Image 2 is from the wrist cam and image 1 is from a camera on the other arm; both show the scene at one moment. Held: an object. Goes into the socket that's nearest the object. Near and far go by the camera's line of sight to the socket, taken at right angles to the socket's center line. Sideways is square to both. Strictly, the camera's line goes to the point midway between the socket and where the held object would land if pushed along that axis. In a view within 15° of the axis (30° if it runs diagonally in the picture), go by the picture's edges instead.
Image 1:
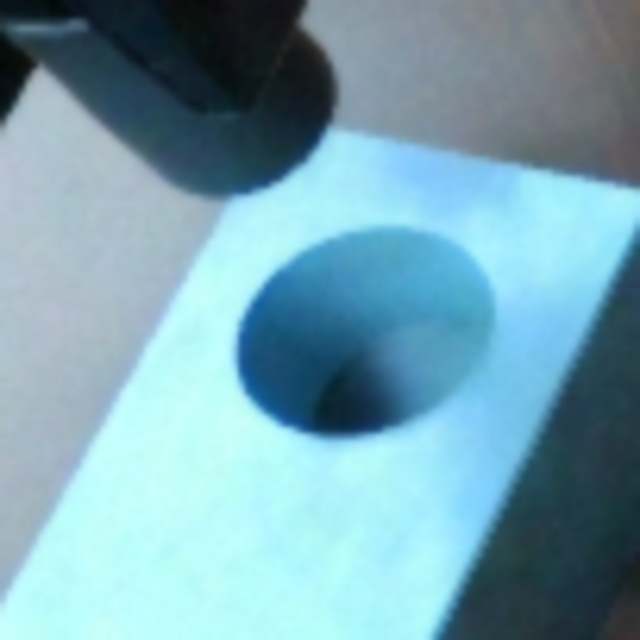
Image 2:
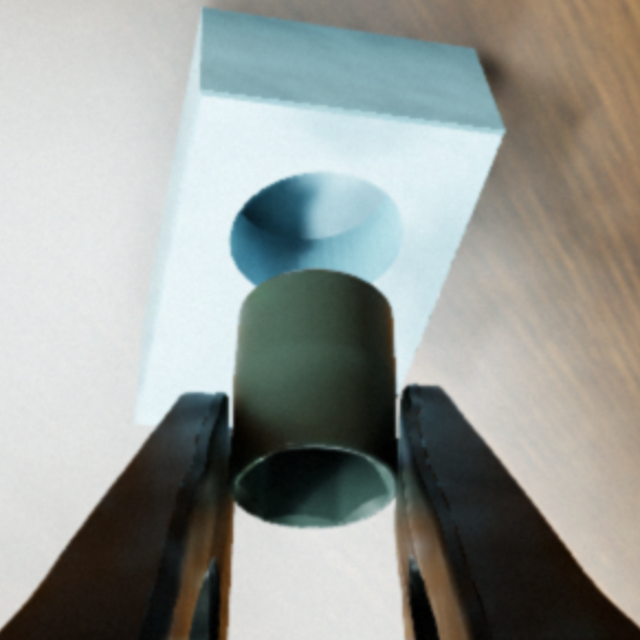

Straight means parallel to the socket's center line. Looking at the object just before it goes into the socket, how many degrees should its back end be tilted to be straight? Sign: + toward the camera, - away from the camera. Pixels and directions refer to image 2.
+5°

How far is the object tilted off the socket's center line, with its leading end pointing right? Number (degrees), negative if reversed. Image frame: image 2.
5

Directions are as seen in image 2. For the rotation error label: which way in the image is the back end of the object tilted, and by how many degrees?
Left, 5°

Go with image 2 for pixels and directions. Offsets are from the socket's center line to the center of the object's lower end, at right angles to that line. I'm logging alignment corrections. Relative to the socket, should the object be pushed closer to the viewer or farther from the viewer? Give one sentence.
It should be pushed farther from the viewer.

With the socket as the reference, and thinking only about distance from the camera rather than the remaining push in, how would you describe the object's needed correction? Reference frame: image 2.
Further from the camera
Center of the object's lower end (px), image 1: [244, 115]
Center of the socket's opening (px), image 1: [365, 330]
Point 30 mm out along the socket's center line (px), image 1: [151, 58]
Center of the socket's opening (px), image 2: [317, 239]
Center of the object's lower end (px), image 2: [316, 315]
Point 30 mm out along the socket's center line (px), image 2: [341, 452]
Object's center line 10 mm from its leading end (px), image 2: [315, 400]
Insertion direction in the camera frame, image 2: [-0.11, -0.56, 0.82]
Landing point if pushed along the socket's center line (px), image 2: [304, 202]
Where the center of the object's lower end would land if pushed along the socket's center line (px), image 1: [363, 270]
